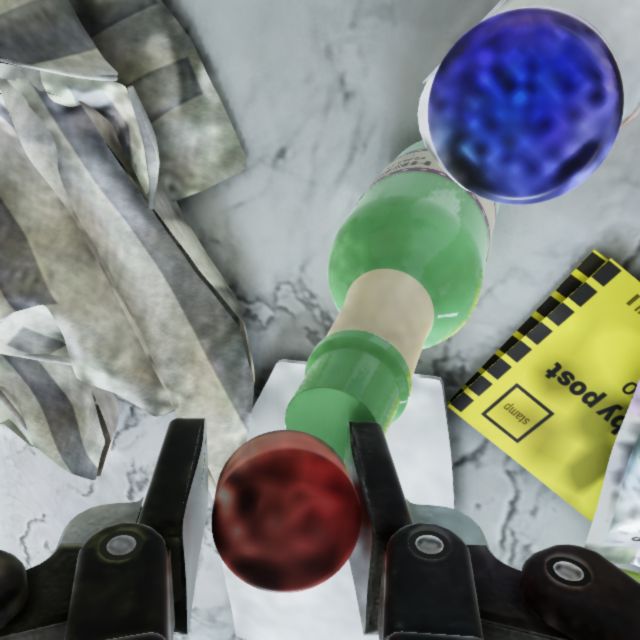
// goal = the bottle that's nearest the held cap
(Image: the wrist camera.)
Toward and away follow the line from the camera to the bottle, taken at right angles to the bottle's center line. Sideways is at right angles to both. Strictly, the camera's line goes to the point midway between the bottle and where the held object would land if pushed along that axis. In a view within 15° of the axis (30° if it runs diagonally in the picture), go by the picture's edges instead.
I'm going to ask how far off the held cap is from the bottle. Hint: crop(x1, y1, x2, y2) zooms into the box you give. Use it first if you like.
crop(90, 290, 400, 600)
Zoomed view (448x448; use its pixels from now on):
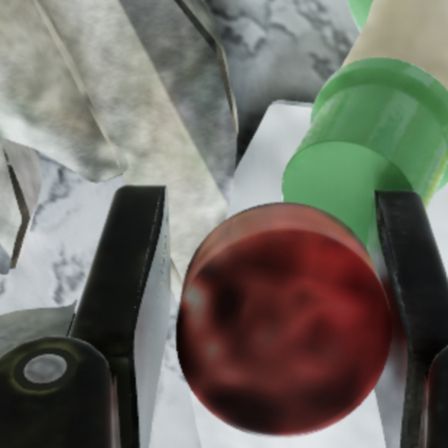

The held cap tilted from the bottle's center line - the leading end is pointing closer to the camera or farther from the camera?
Farther

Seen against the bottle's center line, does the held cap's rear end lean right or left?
Right

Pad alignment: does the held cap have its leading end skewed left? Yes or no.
Yes

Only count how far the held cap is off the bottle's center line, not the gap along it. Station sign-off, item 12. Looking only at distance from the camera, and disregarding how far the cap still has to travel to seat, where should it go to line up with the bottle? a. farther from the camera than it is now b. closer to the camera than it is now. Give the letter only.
a

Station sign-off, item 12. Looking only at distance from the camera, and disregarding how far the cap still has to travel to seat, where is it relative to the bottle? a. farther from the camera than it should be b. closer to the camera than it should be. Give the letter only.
b
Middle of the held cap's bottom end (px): [280, 297]
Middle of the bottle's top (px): [348, 203]
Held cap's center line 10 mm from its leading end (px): [286, 329]
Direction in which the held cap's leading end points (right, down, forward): [-0.11, -0.12, 0.99]
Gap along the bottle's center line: 25.1 mm
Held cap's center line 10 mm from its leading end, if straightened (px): [248, 353]
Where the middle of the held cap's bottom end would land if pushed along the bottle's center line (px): [345, 185]
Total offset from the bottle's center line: 3.1 mm
